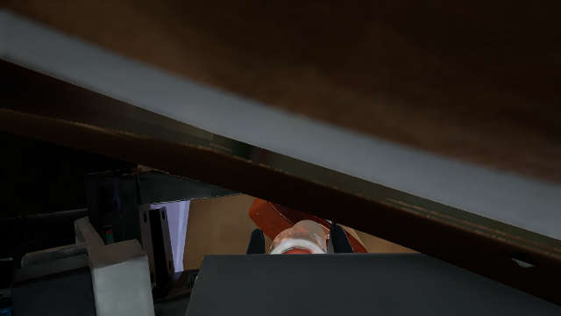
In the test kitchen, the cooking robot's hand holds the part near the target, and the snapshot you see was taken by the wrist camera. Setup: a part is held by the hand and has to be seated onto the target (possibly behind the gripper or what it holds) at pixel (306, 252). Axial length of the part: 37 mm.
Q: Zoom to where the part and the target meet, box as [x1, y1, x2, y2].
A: [250, 200, 360, 310]
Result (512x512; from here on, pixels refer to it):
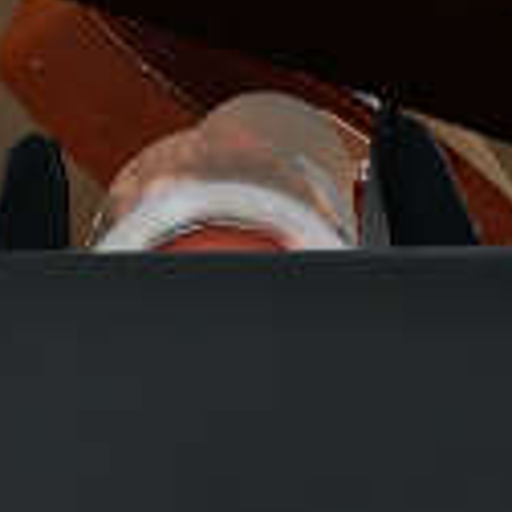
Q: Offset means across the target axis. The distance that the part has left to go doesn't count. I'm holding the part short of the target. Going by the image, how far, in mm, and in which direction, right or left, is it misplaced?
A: 4.1 mm, left
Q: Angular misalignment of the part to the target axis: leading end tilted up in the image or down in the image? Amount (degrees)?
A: Down, 4 degrees
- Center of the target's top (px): (260,244)
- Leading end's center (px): (216,253)
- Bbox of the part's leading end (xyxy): [93, 127, 339, 380]
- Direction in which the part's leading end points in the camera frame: [0.03, 0.09, 1.00]
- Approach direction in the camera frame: [0.08, 0.02, 1.00]
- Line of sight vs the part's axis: 10 degrees
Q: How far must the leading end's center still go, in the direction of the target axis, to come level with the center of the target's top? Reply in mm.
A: Hard to tell from nearly end-on: probably 0 to 11 mm. A look from the side would help.
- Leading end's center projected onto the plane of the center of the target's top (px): (217,246)
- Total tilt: 5 degrees
